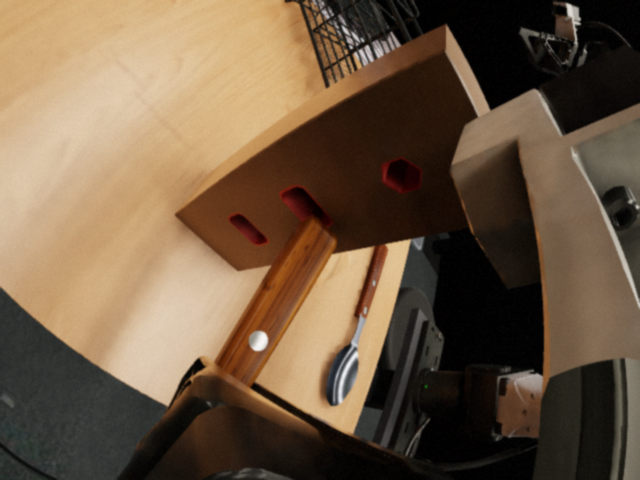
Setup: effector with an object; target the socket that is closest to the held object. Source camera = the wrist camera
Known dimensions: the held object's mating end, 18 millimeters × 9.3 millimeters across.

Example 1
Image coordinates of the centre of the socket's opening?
(306, 208)
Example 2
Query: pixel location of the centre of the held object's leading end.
(323, 226)
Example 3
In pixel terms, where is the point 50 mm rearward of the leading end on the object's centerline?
(261, 326)
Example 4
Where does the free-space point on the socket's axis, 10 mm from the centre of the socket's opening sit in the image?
(296, 225)
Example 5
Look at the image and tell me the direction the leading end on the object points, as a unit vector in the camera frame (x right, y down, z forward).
[0.45, -0.75, 0.49]
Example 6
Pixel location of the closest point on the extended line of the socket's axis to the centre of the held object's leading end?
(303, 212)
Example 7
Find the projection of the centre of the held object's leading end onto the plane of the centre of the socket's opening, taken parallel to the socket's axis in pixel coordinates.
(325, 221)
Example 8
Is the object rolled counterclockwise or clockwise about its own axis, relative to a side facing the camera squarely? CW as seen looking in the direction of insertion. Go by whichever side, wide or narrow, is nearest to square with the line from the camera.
clockwise
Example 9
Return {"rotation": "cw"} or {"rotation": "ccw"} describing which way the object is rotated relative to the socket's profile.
{"rotation": "ccw"}
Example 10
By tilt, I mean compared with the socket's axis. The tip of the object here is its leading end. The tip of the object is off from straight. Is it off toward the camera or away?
toward
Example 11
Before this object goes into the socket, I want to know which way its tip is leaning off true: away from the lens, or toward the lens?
Toward the lens
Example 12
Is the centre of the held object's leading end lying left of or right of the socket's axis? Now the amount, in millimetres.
right, 10 mm
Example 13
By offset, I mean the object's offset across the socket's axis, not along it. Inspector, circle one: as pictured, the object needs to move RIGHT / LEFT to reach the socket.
Left
